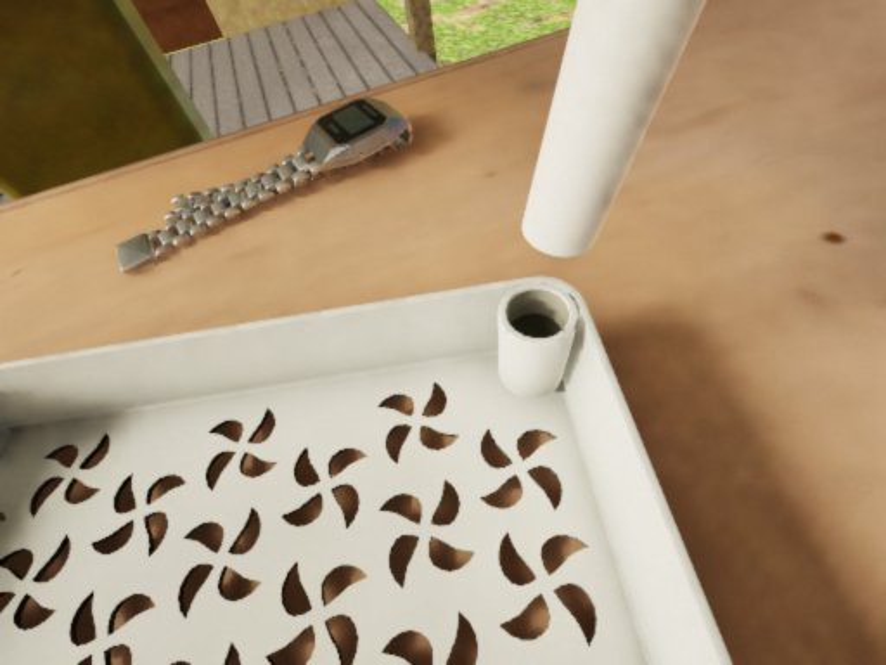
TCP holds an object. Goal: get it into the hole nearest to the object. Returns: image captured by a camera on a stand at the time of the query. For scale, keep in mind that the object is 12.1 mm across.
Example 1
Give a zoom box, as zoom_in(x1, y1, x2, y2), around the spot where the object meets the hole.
zoom_in(330, 0, 870, 540)
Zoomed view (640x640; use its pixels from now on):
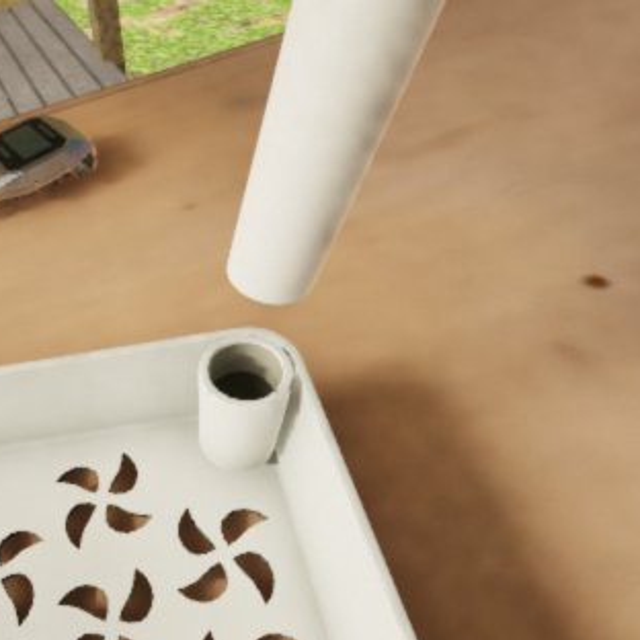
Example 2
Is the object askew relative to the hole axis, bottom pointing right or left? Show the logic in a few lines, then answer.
Bottom at (269, 275)
20 mm back along its center line: (320, 129)
If it were straight, that would be at (292, 130)
The difference has a component of 28.2 px right
At about 9.89 px/mm, that's 28.2 / 9.89 = 2.9 mm
Its rear end leans asin(2.9 / 20) = 8° that way, so its bottom points left
Answer: left
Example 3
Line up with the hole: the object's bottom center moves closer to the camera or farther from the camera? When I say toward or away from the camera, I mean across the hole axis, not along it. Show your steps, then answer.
Bottom at (269, 275), hole at (246, 369)
Gap along the axis ≈ 18.9 mm
Pushed straight in, it lands at (256, 357)
Its miss has a component of 12.4 px farther from the camera
Scale that way ≈ 4.58 px/mm
Offset = 12.4 / 4.58 = 2.7 mm
Answer: closer
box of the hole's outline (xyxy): [209, 341, 283, 399]
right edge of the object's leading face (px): (313, 283)
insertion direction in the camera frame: [0.12, 0.56, 0.82]
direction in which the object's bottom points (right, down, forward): [-0.03, 0.56, 0.82]
